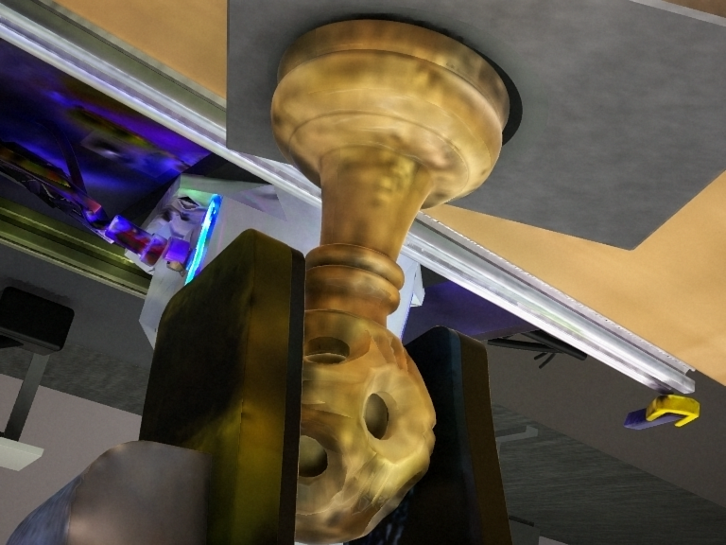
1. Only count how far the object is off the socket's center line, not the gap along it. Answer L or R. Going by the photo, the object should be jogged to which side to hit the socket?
R
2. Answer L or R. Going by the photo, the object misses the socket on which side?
L
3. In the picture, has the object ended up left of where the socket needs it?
Yes
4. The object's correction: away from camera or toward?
Away from the camera.
